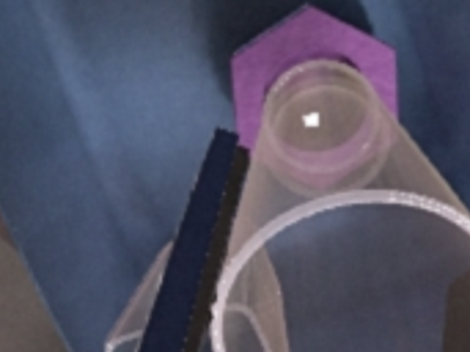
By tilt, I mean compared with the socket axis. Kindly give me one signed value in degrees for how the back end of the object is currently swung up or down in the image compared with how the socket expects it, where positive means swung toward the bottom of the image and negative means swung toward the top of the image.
+7°
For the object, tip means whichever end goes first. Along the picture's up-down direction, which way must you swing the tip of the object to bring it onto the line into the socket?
Downward
